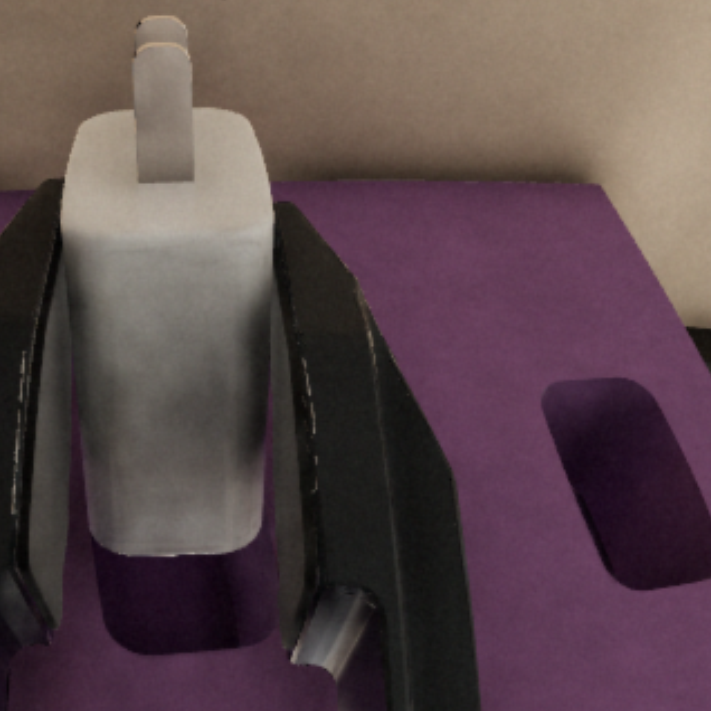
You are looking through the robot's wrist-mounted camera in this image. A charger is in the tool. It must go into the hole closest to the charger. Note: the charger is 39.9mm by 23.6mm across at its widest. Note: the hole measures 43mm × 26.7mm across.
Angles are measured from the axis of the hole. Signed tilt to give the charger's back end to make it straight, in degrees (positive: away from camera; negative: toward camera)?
-16°

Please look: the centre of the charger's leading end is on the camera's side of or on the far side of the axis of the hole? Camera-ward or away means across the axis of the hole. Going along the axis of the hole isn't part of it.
Far side

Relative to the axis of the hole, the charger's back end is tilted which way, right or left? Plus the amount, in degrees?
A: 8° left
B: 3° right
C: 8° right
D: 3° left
A

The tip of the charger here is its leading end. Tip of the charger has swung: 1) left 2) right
2

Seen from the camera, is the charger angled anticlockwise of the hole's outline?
No
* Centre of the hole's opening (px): (179, 519)
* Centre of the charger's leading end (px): (174, 458)
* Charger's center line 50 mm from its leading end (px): (163, 120)
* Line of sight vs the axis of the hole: 32°
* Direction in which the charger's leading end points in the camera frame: [0.06, 0.82, 0.57]
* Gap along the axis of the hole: 10.4 mm
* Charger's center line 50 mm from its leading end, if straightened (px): (214, 184)
